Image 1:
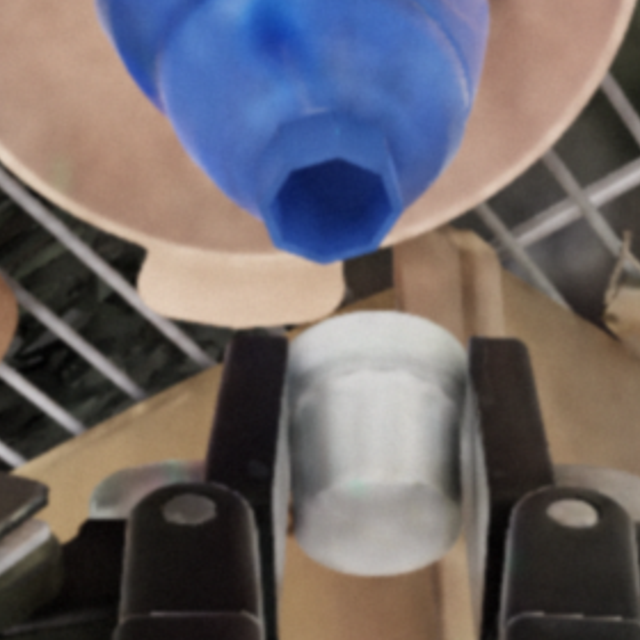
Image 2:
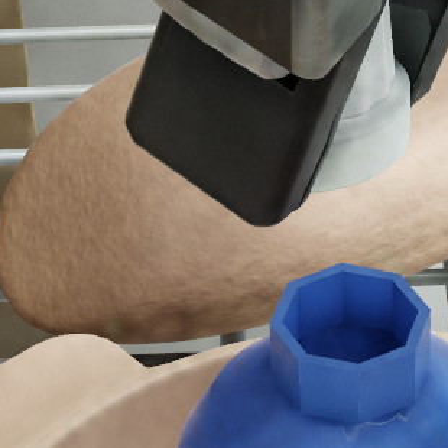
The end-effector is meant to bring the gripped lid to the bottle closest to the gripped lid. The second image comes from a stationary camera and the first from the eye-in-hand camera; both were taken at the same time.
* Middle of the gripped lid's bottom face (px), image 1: [371, 375]
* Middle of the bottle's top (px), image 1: [331, 208]
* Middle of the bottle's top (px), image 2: [351, 316]
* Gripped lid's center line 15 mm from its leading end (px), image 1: [376, 474]

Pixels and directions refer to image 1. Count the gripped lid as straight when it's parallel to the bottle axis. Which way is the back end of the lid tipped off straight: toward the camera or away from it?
The back end is tipped away from the camera.

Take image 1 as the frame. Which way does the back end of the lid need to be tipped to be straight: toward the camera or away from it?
The back end needs to be tipped toward the camera.
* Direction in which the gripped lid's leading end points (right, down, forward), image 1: [-0.04, -0.78, 0.63]
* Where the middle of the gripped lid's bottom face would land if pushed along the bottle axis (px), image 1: [351, 232]

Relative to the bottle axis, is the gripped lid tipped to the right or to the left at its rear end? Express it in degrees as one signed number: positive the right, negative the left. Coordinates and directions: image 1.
-4.3

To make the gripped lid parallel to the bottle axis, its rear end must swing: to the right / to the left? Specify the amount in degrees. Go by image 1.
Right, 4.3°
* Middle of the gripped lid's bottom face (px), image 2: [305, 137]

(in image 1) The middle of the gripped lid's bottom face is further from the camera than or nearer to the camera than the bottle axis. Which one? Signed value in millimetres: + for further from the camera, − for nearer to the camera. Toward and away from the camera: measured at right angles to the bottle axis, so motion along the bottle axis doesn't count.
4.6

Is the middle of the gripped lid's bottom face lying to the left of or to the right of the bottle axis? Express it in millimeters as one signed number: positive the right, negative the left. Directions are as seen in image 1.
2.2

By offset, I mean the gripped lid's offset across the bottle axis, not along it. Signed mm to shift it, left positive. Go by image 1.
2.2 mm
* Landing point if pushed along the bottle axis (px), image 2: [309, 316]

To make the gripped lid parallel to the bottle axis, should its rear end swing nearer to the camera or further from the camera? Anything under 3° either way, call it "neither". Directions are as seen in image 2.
Nearer

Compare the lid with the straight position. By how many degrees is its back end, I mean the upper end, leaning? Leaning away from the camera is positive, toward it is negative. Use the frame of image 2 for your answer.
+6.0°
